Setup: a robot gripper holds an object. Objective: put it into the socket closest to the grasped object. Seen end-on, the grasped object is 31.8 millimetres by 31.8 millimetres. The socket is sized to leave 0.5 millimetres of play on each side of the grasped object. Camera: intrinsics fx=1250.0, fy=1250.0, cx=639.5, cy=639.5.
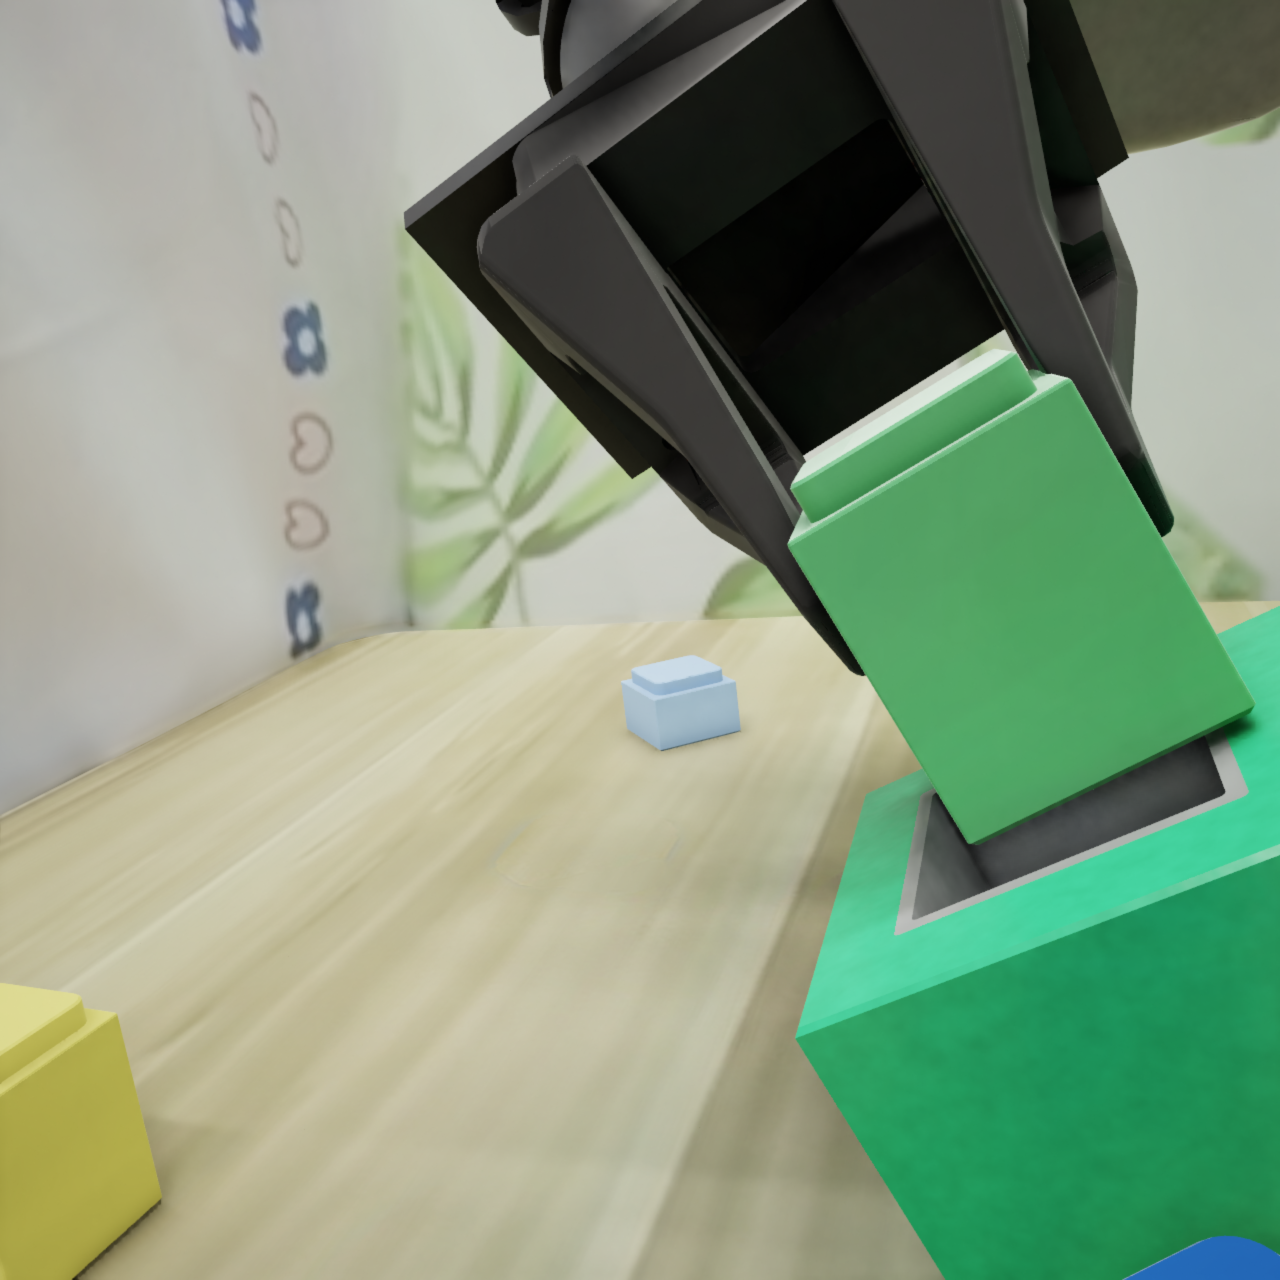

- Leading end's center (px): (1087, 736)
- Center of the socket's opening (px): (1056, 794)
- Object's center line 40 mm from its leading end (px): (911, 436)
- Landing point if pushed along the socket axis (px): (1093, 747)
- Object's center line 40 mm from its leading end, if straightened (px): (914, 434)
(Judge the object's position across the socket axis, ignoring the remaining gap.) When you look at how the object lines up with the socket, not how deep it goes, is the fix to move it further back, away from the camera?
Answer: No
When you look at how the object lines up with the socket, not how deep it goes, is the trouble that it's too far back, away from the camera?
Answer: Yes
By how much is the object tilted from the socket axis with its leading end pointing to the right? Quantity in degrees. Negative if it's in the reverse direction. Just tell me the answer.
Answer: 1
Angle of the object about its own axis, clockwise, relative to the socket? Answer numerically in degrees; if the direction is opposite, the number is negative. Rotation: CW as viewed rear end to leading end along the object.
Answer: -7
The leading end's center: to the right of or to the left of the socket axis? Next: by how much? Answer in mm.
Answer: Right, 6.1 mm
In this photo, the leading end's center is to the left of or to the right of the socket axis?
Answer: Right
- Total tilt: 1 deg
